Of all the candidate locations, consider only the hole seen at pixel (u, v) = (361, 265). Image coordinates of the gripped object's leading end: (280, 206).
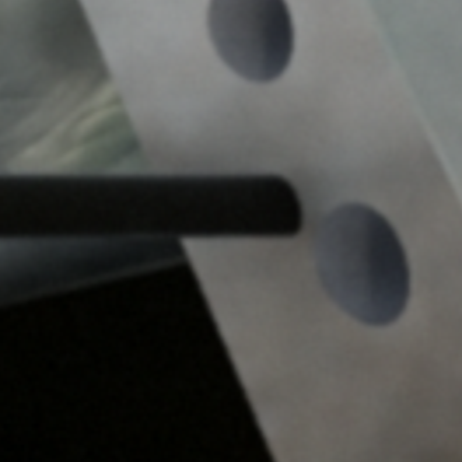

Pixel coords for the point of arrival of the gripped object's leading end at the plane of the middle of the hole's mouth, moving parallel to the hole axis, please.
(283, 206)

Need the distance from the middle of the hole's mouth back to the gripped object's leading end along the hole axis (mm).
0.3

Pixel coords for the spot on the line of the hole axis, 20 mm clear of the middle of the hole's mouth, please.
(178, 272)

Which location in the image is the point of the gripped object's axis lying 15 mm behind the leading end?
(148, 206)

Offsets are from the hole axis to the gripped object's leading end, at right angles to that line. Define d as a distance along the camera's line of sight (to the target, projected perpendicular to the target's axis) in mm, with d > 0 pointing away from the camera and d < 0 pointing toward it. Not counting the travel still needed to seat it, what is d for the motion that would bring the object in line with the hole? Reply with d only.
-7.0

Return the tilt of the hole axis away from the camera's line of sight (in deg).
37
